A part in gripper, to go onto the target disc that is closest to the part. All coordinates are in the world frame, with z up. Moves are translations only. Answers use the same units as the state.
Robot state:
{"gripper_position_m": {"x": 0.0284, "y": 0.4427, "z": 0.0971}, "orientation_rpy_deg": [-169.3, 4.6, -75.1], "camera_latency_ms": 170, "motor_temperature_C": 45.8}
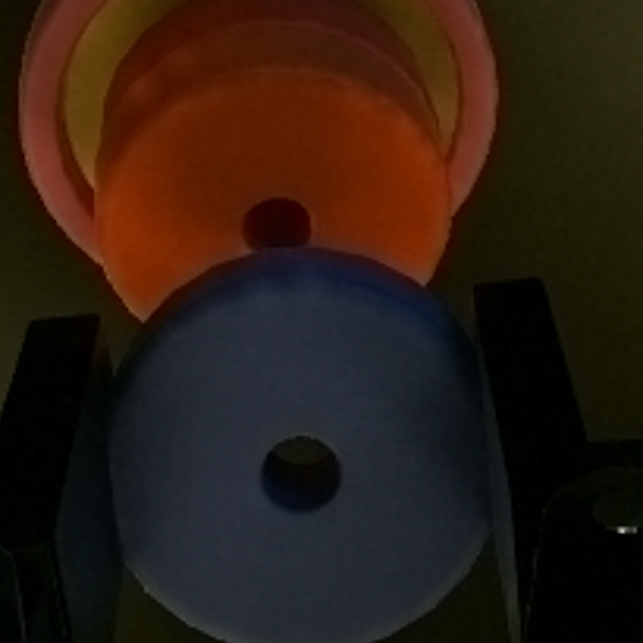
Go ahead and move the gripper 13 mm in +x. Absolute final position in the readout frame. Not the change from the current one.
{"x": 0.0414, "y": 0.4427, "z": 0.0971}
